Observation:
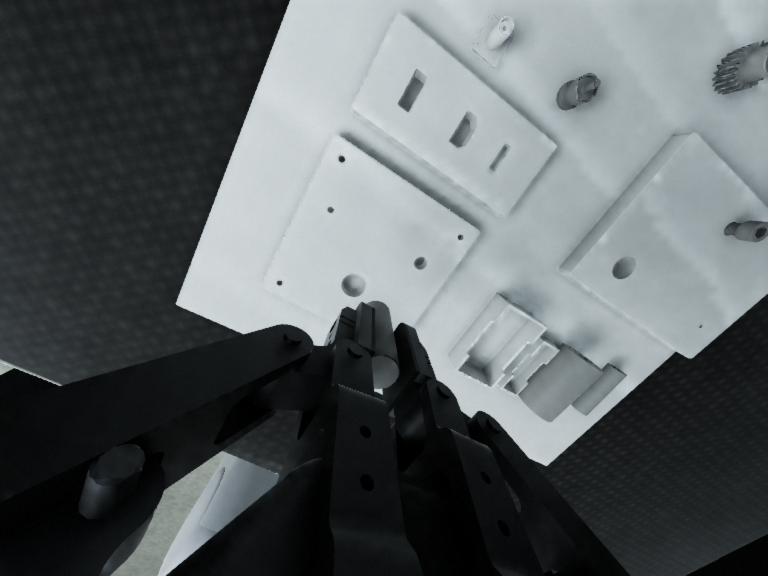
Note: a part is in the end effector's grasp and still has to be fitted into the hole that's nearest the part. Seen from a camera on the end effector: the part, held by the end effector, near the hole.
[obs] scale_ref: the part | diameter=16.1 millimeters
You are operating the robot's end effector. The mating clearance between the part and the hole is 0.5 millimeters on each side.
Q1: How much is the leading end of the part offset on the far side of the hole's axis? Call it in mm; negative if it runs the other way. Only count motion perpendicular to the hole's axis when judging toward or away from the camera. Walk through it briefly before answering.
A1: Leading end at (375, 313), hole at (353, 285)
Gap along the axis ≈ 45.2 mm
Pushed straight in, it lands at (373, 284)
Its miss has a component of 1.6 px nearer to the camera
Scale that way ≈ 1.32 px/mm
Offset = 1.6 / 1.32 = 1.2 mm
So: -1.2

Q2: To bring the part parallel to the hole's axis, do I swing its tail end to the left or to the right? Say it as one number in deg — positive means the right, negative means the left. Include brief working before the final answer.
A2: Leading end at (375, 313)
30 mm back along its center line: (377, 344)
If it were straight, that would be at (377, 344)
The difference has a component of 0.3 px to the left
At about 2.26 px/mm, that's 0.3 / 2.26 = 0.1 mm
Its tail end leans asin(0.1 / 30) = 0° that way
So: 0
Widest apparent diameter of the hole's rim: 25 px
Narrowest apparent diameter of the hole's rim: 23 px
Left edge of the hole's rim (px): (341, 285)
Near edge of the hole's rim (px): (354, 274)
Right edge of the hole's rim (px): (366, 286)
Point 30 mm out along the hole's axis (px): (351, 303)
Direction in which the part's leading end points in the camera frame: [-0.06, -0.36, 0.93]
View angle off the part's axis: 27°
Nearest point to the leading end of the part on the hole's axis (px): (350, 315)
